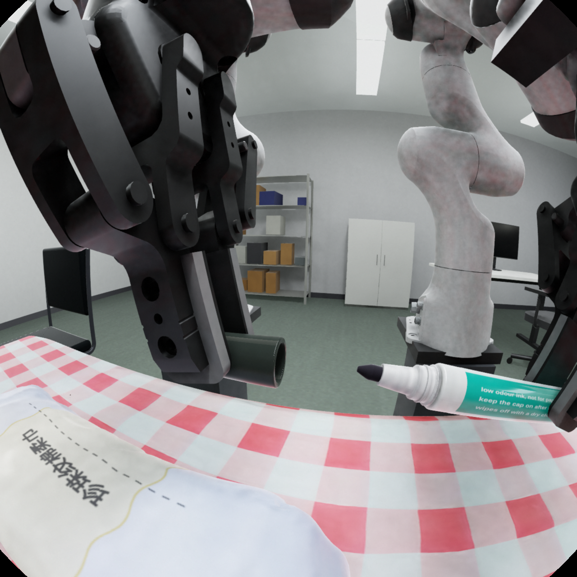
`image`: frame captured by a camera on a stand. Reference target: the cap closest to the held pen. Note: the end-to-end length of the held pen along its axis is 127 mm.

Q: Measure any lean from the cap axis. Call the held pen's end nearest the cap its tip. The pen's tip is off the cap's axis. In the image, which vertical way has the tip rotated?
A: Up
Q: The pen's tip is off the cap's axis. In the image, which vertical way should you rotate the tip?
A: Down
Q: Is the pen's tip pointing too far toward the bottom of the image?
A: No
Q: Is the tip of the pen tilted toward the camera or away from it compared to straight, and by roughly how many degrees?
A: Toward the camera, 7°
